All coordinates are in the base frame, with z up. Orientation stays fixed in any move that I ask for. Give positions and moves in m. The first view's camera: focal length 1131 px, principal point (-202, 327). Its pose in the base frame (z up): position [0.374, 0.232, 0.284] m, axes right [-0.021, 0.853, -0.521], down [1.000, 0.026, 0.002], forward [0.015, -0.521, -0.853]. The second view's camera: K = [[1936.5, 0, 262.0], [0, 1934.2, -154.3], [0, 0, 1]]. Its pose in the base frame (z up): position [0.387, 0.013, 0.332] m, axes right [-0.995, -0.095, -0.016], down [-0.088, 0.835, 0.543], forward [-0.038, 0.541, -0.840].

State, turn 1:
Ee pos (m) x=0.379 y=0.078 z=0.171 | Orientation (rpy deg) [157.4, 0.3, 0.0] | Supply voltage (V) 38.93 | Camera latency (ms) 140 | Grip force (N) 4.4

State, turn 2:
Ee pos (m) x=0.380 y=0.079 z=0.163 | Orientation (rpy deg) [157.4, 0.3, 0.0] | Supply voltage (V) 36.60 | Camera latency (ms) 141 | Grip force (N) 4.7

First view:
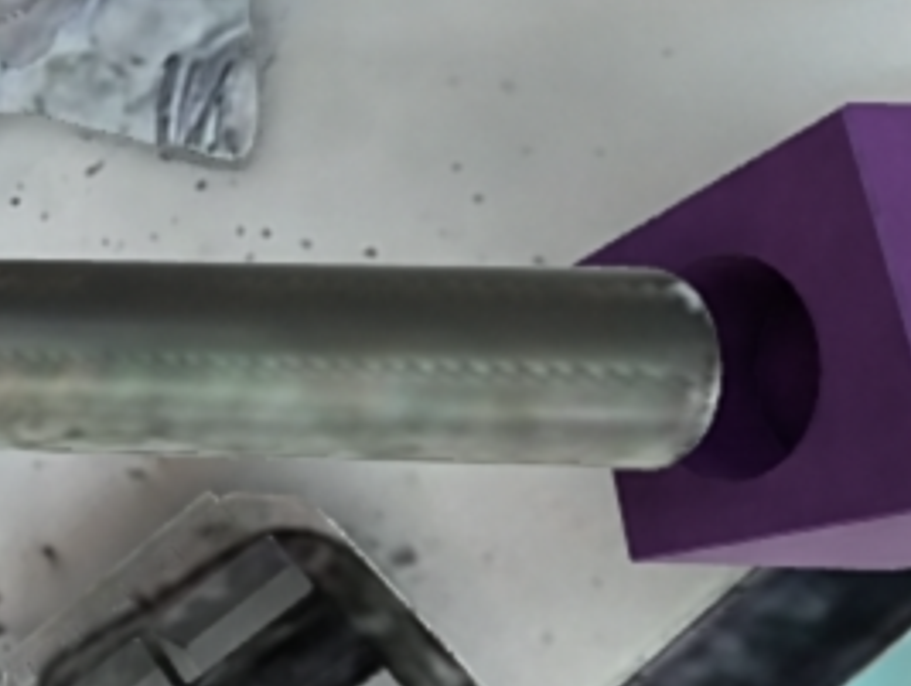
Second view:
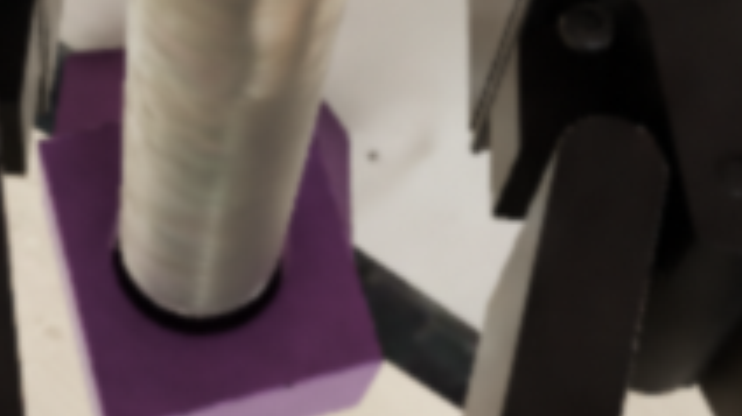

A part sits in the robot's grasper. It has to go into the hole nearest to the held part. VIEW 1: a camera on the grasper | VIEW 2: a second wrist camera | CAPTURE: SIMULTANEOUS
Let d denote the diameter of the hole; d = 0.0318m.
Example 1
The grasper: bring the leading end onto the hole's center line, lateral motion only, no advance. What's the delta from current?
x=0.000 y=-0.001 z=-0.002
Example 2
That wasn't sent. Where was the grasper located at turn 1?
x=0.379 y=0.078 z=0.171
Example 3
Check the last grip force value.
4.7 N
